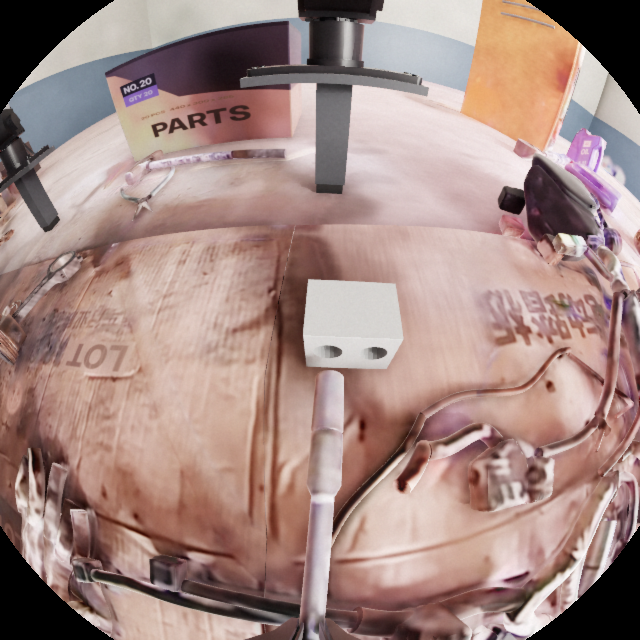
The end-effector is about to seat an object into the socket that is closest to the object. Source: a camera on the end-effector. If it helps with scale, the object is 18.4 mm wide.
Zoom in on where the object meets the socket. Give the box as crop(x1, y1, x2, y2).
crop(210, 290, 420, 500)
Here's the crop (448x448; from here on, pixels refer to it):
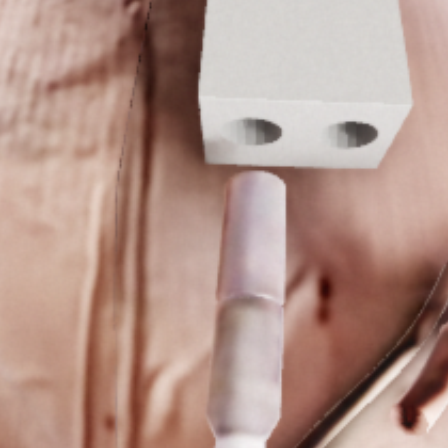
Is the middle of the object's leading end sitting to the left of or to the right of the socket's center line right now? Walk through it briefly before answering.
Leading end at [255, 186], socket at [251, 132]
Gap along the axis ≈ 16.0 mm
Pushed straight in, it lands at [257, 138]
Its miss has a component of 6.3 px to the right
Scale that way ≈ 3.19 px/mm
Offset = 6.3 / 3.19 = 2.0 mm
Answer: right
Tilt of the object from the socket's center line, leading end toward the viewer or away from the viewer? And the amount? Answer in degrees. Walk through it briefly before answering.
If it were straight, the object would be seen about 69° from end-on
It's seen about 58° from end-on
Its rear end leans 69 - 58 = 11° toward the viewer, so its leading end points away from the viewer
Answer: away, 11 deg
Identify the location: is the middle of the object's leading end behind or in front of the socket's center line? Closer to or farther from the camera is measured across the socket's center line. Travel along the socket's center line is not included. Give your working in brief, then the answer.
Leading end at [255, 186], socket at [251, 132]
Gap along the axis ≈ 16.0 mm
Pushed straight in, it lands at [257, 138]
Its miss has a component of 6.3 px away from the viewer
Scale that way ≈ 1.38 px/mm
Offset = 6.3 / 1.38 = 4.6 mm
Answer: behind
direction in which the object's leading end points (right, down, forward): [0.06, -0.71, 0.70]
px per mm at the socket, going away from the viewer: 1.4
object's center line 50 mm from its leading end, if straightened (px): [249, 351]
